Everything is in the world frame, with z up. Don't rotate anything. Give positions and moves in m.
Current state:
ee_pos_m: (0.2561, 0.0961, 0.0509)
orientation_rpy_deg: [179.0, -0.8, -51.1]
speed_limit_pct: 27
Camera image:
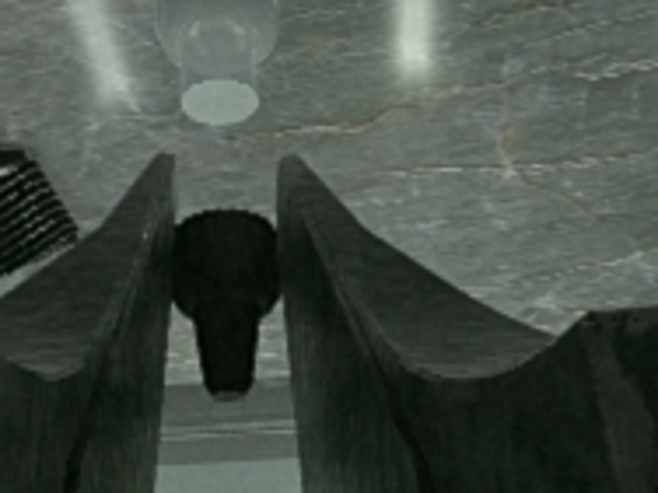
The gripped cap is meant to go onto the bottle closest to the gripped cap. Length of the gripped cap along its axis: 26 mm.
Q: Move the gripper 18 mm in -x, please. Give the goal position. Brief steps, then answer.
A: Now at (0.2561, 0.0961, 0.0509)
Move by (-0.0180, 0.0000, 0.0000)
x: 0.2561 - 0.0180 = 0.2381
y: 0.0961 + 0.0000 = 0.0961
z: 0.0509 + 0.0000 = 0.0509
Answer: (0.2381, 0.0961, 0.0509)
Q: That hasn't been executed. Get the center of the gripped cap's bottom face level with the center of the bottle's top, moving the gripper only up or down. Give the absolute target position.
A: (0.2561, 0.0961, 0.0326)
